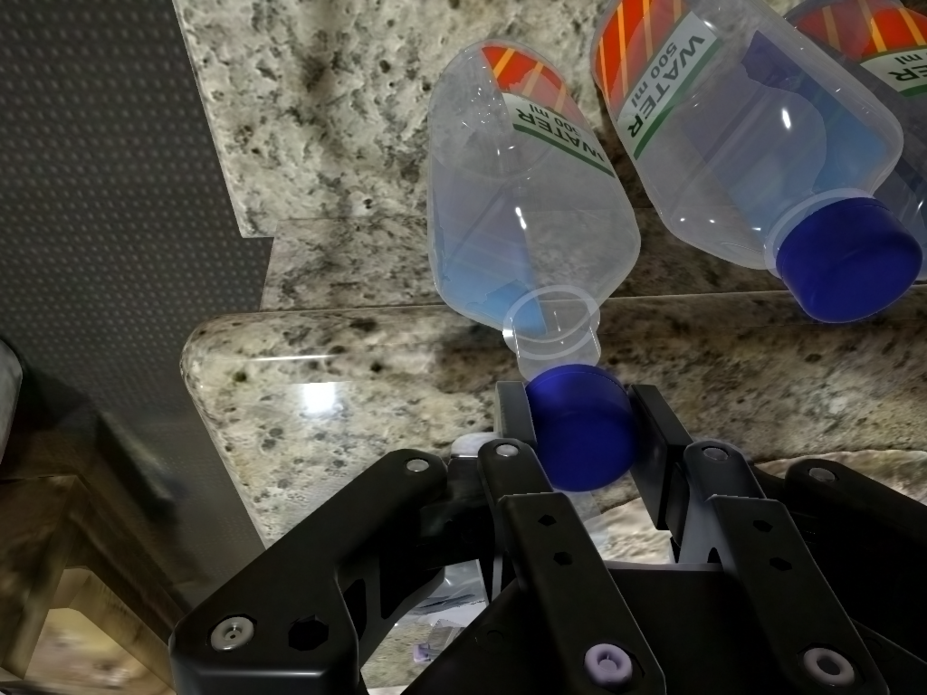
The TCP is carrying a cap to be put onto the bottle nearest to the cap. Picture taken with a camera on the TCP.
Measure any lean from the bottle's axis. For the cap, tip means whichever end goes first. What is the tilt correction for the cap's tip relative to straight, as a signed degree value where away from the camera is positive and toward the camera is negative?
-18°
